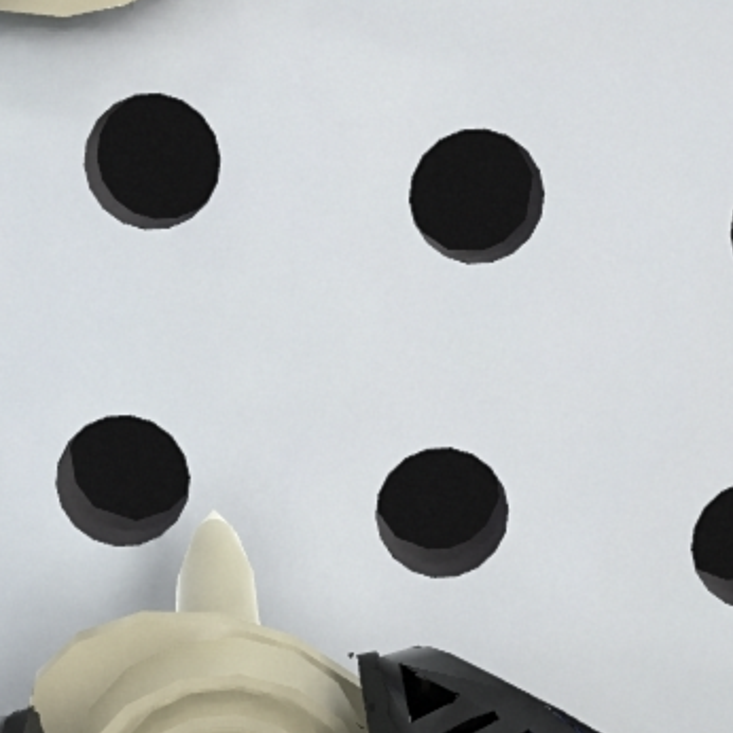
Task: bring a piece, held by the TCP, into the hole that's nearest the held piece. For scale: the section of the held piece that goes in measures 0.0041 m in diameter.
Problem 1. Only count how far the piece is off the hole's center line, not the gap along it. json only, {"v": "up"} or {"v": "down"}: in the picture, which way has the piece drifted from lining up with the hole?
{"v": "up"}
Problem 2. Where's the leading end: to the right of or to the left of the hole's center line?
Right
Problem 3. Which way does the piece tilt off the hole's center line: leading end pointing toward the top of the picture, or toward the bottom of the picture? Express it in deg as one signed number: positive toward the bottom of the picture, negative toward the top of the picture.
-15
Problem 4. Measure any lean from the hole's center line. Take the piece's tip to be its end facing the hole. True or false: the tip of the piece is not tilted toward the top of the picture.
False
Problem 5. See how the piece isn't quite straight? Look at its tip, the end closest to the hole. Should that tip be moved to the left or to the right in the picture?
Right
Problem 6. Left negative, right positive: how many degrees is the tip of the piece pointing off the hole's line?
-3°
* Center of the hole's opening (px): (123, 480)
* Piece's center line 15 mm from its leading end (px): (217, 611)
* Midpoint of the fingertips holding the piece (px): (207, 726)
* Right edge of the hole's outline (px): (190, 480)
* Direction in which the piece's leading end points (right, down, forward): [-0.09, -0.40, 0.91]
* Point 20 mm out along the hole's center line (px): (99, 531)
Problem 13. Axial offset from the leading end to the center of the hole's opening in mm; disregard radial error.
Can't tell exactly from nearly end-on: about 12 to 33 mm. A side view would settle it.
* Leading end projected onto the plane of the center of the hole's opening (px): (223, 467)
